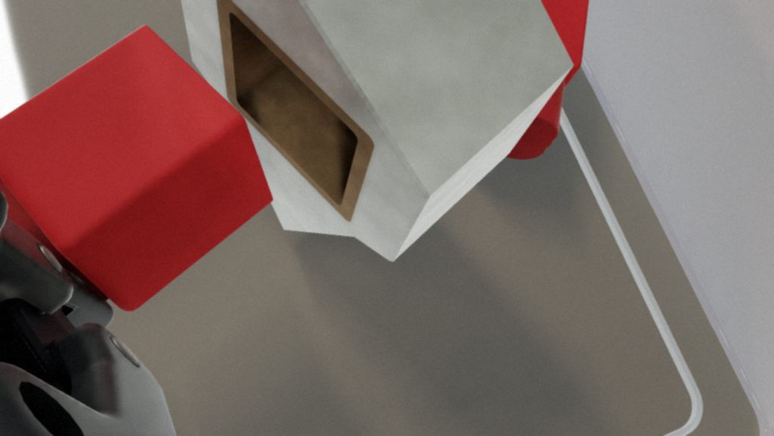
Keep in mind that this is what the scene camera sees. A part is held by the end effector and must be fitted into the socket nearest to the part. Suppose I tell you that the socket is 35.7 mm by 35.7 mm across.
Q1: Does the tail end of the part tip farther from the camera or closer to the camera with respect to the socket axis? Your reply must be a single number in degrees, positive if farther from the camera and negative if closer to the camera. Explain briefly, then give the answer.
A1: If it were straight, the part would be seen about 75° from end-on
It's seen about 78° from end-on
Its tail end leans 78 - 75 = 3° farther from the camera, so its leading end points closer to the camera
=> 3
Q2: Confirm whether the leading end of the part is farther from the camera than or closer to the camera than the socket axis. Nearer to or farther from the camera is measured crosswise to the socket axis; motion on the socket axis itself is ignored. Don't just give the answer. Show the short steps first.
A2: Leading end at [213, 116], socket at [289, 117]
Gap along the axis ≈ 12.1 mm
Pushed straight in, it lands at [257, 84]
Its miss has a component of 5.3 px farther from the camera
Scale that way ≈ 1.58 px/mm
Offset = 5.3 / 1.58 = 3.4 mm
=> Farther
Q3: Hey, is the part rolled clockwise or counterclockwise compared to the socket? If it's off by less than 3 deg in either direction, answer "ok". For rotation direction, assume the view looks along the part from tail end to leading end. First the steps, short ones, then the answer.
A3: Across its leading end, its midline runs from [168, 73] to [261, 163]
Matched to the socket, that would run from [164, 64] to [263, 171]
So it's rolled about 12° counterclockwise
=> Counterclockwise
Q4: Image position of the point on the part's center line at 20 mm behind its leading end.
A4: [132, 175]
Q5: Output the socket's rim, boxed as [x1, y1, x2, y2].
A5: [228, 9, 358, 207]
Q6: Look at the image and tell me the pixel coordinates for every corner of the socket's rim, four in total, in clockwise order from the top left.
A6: [228, 9], [358, 137], [340, 207], [236, 102]
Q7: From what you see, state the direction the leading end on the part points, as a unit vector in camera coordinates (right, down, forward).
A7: [0.72, -0.62, 0.30]
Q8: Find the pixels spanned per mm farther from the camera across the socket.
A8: 1.6
